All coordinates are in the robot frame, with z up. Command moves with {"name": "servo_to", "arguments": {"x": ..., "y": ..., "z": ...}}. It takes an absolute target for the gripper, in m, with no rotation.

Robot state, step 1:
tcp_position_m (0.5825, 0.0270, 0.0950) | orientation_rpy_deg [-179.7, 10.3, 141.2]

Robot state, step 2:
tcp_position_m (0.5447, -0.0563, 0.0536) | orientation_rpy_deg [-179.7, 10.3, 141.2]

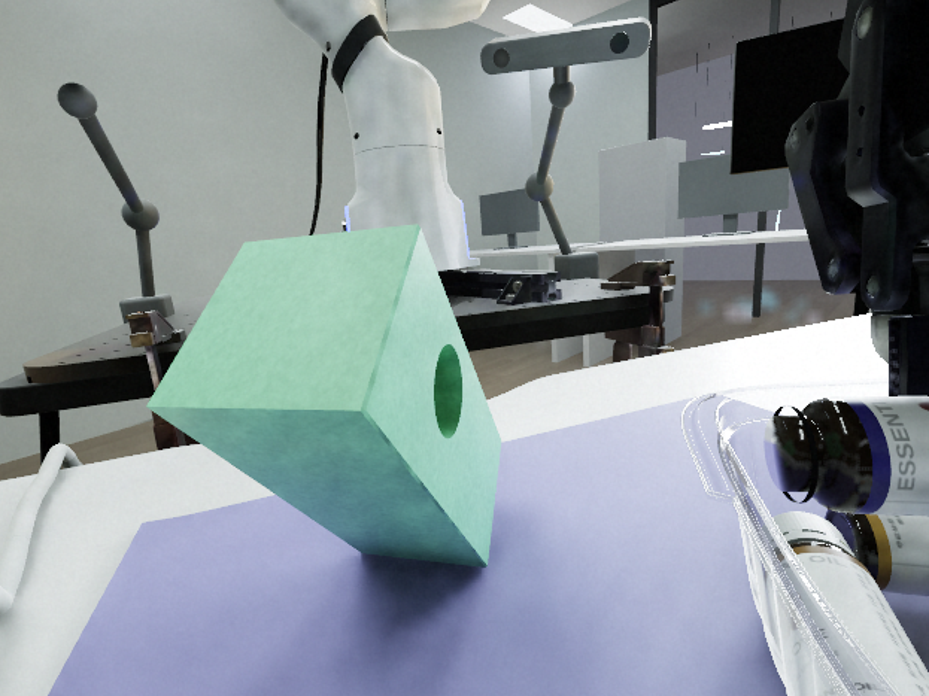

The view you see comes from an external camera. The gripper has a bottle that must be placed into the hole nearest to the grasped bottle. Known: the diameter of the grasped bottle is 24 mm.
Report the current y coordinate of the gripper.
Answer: -0.0563

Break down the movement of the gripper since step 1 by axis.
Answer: (-0.0378, -0.0833, -0.0414)

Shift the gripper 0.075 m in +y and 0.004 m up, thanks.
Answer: {"name": "servo_to", "arguments": {"x": 0.5447, "y": 0.0187, "z": 0.0576}}
